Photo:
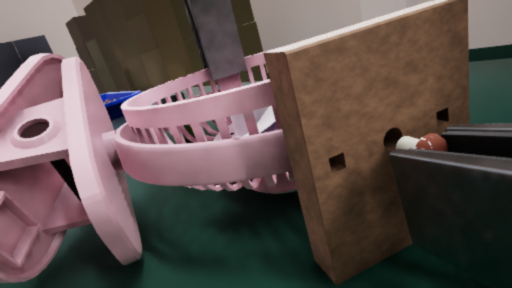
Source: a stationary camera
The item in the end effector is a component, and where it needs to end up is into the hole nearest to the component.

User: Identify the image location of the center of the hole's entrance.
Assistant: (392, 138)
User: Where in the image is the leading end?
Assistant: (404, 146)
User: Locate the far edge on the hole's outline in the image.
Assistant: (401, 141)
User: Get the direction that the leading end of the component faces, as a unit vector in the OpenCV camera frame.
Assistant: [-0.35, -0.25, 0.90]
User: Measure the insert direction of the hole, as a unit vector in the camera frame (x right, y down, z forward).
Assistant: [-0.34, -0.25, 0.91]
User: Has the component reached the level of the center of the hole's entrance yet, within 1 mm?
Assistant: No
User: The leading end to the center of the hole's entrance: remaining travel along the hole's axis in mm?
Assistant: 4 mm
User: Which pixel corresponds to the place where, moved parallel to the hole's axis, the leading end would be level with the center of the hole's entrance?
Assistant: (394, 142)
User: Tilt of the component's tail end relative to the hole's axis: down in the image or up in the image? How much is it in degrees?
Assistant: 0°
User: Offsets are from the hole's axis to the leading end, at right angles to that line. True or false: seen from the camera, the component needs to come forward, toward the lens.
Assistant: True
